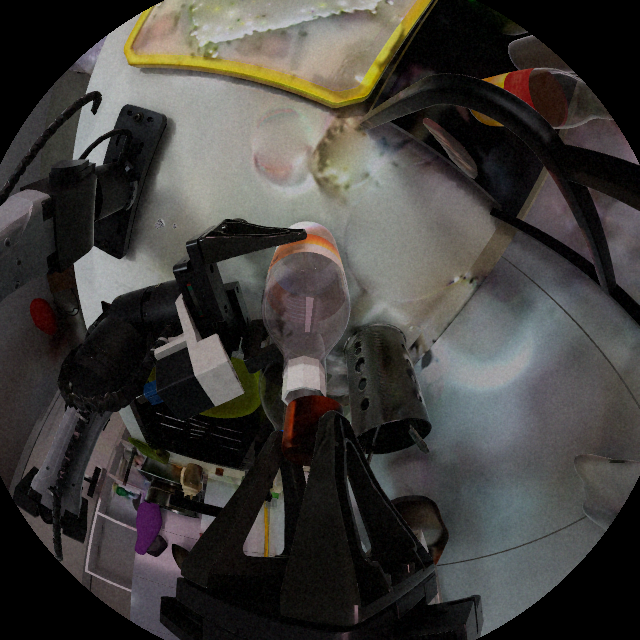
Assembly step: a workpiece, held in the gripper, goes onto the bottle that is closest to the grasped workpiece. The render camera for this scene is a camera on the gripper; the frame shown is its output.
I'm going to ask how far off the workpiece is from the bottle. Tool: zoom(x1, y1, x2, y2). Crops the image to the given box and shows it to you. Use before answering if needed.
zoom(250, 360, 360, 470)
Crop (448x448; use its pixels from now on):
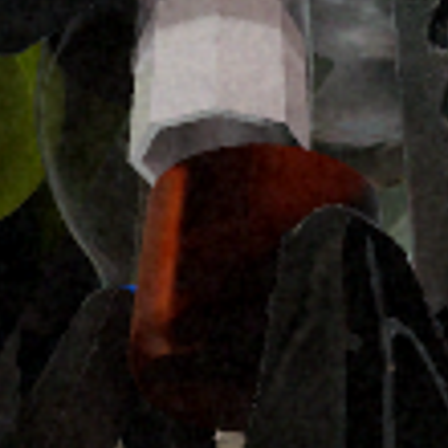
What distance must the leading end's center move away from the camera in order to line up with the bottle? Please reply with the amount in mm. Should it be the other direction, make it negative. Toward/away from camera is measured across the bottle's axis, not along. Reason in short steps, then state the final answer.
Leading end at (264, 215), bottle at (220, 161)
Gap along the axis ≈ 8.4 mm
Pushed straight on, it lands at (262, 157)
Its miss has a component of 4.1 px nearer to the camera
Scale that way ≈ 4.44 px/mm
Offset = 4.1 / 4.44 = 0.9 mm
Answer: 0.9
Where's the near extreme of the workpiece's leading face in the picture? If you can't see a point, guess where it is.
(265, 143)
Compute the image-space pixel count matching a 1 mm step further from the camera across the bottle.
4.4
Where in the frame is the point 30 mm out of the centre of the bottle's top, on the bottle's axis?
(219, 385)
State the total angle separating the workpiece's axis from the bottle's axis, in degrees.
5°
